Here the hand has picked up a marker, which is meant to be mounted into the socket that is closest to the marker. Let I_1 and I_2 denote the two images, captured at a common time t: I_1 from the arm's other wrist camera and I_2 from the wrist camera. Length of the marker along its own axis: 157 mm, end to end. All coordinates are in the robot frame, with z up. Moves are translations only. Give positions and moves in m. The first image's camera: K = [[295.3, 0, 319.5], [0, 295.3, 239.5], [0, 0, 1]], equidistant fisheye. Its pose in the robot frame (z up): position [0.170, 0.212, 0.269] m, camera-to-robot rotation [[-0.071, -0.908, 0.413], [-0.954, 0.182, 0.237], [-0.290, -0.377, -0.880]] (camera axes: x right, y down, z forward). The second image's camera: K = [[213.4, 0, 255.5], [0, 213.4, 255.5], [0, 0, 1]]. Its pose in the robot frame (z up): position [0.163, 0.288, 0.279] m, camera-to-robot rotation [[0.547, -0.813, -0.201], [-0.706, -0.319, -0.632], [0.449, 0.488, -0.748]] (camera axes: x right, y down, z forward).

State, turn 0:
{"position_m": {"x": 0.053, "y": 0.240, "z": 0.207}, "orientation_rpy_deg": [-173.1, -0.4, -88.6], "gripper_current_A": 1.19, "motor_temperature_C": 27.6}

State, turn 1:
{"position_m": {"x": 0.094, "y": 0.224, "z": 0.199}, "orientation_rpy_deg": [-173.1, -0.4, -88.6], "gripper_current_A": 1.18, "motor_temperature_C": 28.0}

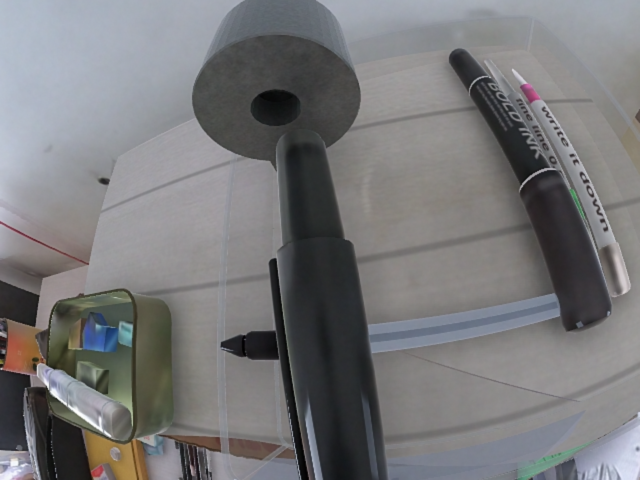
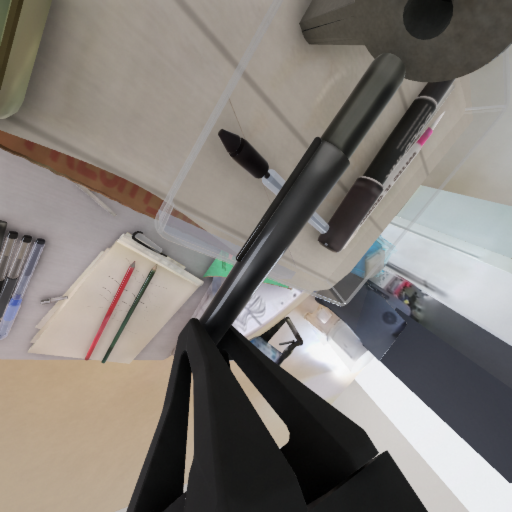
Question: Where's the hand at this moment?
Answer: {"x": 0.094, "y": 0.224, "z": 0.199}
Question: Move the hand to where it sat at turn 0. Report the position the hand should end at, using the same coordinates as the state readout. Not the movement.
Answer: {"x": 0.053, "y": 0.240, "z": 0.207}
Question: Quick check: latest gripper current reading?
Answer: 1.18 A
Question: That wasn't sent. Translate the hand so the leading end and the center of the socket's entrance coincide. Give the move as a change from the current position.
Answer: {"x": 0.010, "y": 0.005, "z": 0.005}
